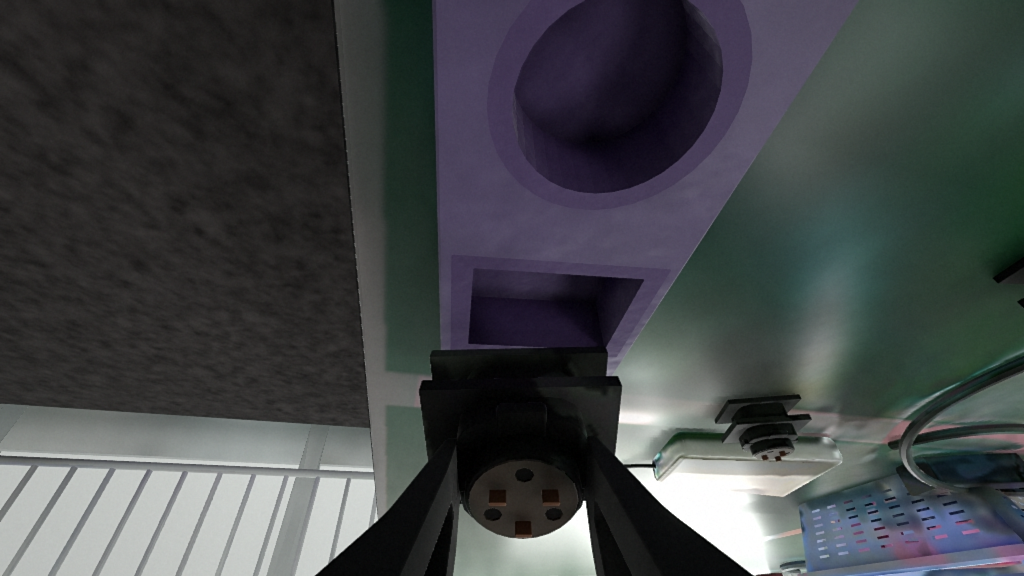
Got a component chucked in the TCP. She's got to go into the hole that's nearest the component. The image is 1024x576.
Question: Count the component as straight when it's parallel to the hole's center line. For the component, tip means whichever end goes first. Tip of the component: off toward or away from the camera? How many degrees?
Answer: Away, 27.4°

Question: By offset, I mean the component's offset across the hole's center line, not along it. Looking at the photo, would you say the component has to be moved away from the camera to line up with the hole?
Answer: No

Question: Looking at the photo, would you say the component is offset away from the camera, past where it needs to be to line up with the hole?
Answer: Yes

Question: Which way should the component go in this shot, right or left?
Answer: It should go right.

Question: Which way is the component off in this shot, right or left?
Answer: It's off to the left.

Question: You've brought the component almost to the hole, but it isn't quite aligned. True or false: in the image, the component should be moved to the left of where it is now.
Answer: False

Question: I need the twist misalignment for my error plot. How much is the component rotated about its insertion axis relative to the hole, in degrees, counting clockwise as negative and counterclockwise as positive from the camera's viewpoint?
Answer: 7.6°
